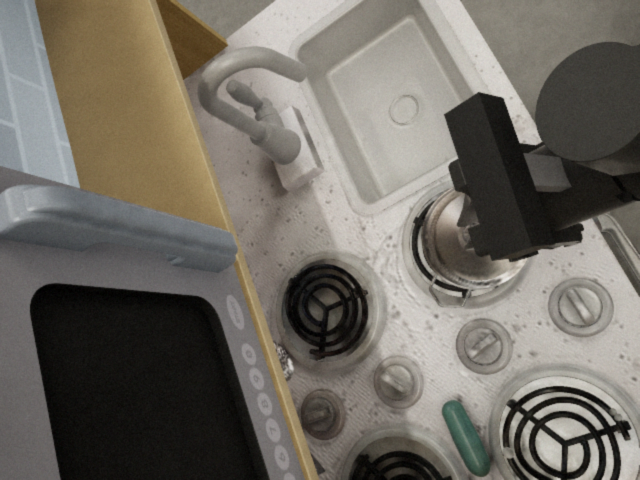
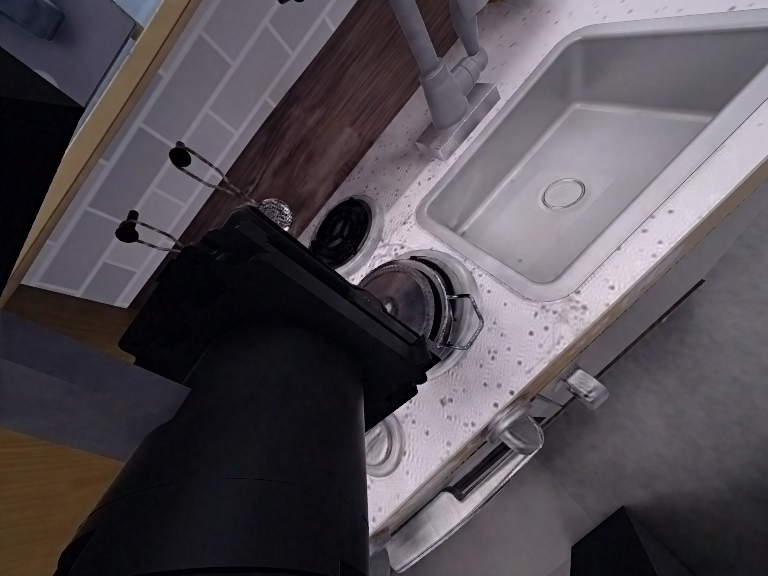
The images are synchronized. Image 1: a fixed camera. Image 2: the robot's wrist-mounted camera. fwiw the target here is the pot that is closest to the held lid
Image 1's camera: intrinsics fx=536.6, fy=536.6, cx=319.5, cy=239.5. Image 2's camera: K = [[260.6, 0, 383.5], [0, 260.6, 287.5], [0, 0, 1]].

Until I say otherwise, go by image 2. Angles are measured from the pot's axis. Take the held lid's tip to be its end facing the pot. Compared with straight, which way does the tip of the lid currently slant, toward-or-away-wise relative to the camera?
Toward the camera
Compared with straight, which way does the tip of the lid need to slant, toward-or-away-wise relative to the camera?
Away from the camera
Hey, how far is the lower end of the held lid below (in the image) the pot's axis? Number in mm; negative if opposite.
4.6
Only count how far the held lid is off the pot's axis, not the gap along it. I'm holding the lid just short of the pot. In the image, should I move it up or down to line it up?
up
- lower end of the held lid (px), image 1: [478, 235]
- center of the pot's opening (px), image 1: [475, 234]
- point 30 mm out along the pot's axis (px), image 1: [468, 228]
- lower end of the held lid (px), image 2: [381, 317]
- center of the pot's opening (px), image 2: [387, 314]
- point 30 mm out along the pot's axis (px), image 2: [365, 303]
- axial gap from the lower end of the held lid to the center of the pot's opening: 6.4 mm
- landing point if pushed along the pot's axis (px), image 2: [386, 320]
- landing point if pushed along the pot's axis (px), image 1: [479, 236]
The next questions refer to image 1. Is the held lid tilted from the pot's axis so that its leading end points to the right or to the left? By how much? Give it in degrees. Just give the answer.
4° right
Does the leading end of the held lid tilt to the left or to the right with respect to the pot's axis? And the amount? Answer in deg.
4° right
